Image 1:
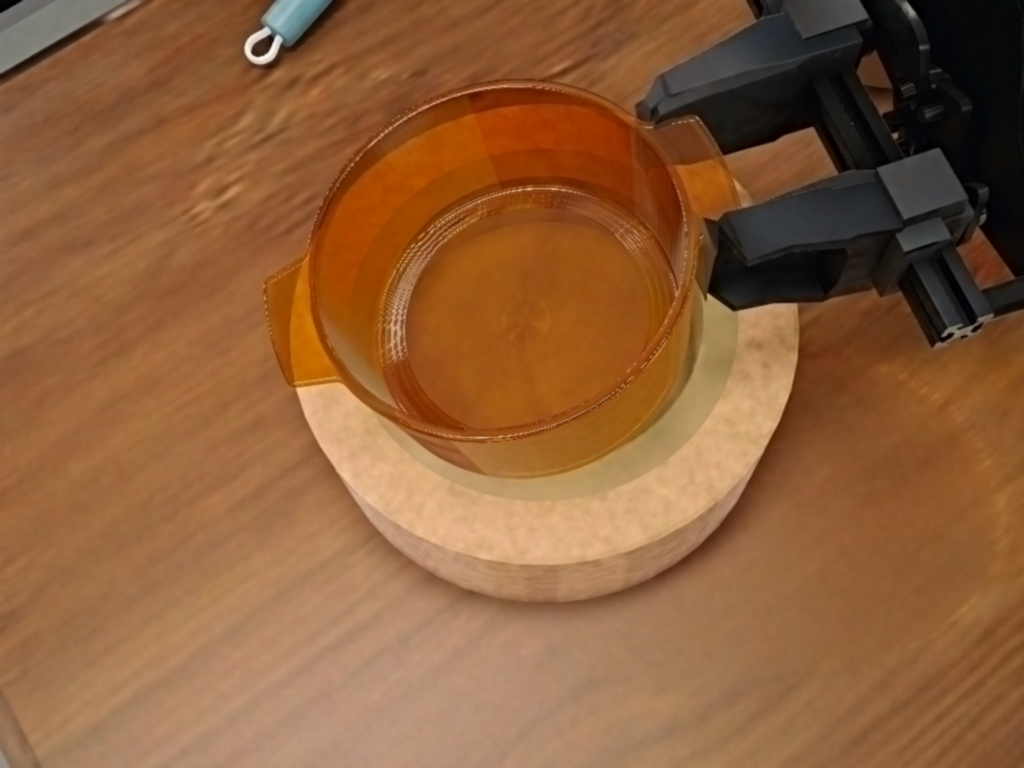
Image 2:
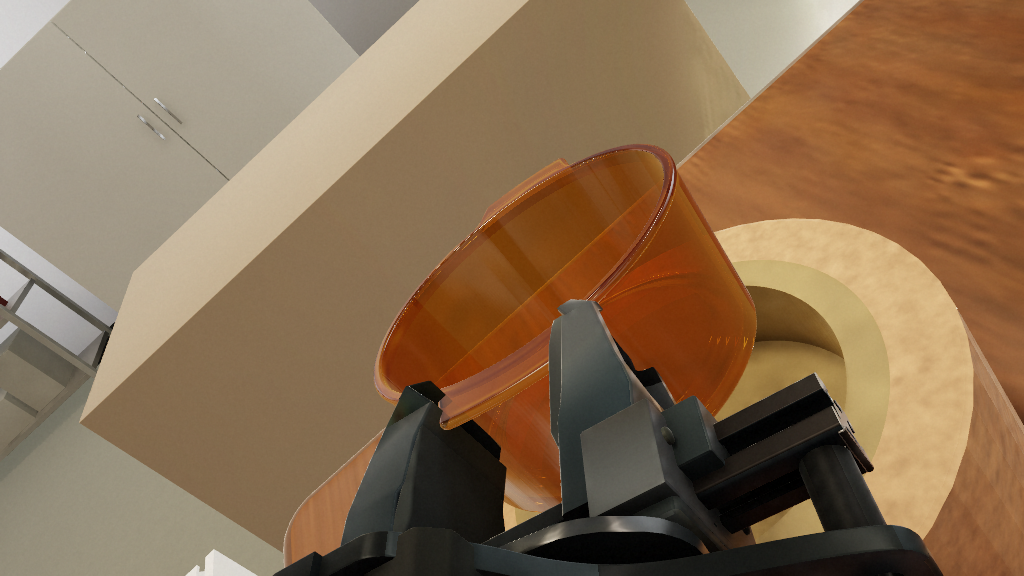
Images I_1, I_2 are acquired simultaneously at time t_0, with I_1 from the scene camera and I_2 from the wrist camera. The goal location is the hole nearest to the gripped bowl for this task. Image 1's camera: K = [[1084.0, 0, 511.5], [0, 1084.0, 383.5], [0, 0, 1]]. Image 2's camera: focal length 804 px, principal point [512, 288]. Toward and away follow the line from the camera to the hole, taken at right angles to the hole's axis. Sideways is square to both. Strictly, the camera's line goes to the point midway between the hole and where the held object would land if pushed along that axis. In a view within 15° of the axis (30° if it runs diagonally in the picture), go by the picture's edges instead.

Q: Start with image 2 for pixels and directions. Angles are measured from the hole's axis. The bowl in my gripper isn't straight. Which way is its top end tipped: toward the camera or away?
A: Away from the camera.
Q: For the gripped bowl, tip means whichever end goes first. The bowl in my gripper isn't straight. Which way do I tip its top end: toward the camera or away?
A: Toward the camera.
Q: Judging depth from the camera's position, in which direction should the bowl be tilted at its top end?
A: Toward the camera's position
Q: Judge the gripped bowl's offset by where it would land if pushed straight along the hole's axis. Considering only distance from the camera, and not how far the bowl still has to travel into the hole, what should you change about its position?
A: Move it closer to the camera
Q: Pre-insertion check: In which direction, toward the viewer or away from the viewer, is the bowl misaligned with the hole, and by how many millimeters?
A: Away from the viewer, 9 mm
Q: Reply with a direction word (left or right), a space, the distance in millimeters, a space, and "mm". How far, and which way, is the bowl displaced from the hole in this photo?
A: left 6 mm
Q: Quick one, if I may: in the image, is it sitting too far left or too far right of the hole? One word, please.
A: left
